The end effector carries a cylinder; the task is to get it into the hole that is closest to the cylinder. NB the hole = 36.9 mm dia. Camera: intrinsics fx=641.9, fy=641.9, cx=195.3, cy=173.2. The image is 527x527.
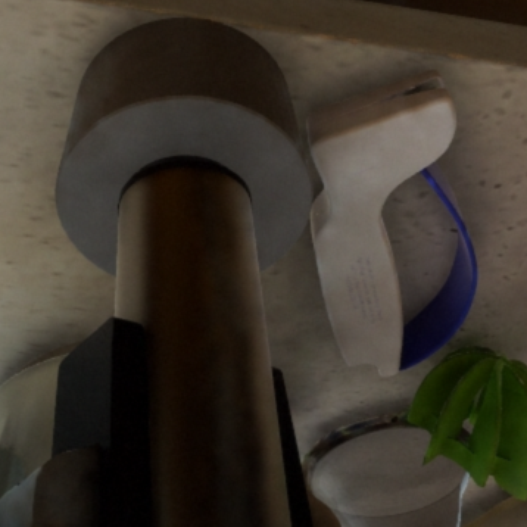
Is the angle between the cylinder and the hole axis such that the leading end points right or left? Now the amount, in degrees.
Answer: 1° left
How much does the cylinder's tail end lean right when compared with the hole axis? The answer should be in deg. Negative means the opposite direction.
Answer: 1
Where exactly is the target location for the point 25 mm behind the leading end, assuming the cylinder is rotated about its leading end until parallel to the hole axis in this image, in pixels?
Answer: [185, 280]
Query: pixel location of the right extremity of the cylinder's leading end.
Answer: [252, 202]
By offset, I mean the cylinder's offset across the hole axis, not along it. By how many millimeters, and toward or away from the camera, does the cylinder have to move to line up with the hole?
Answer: 17.6 mm away from the camera.
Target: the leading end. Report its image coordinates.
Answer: [184, 204]
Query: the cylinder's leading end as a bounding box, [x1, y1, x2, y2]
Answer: [118, 159, 251, 242]
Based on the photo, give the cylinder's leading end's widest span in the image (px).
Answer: 133
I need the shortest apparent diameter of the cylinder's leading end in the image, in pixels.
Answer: 83
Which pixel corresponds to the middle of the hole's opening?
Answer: [184, 207]
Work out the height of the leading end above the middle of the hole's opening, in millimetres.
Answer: 19.2
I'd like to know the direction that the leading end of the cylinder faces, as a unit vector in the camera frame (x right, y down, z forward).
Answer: [-0.04, -0.76, 0.65]
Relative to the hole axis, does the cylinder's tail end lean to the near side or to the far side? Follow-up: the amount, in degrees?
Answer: 11° to the far side
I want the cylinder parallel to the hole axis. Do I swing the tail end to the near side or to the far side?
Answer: near side
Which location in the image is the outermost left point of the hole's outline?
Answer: [119, 207]
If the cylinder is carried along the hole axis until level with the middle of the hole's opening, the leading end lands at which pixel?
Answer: [184, 157]
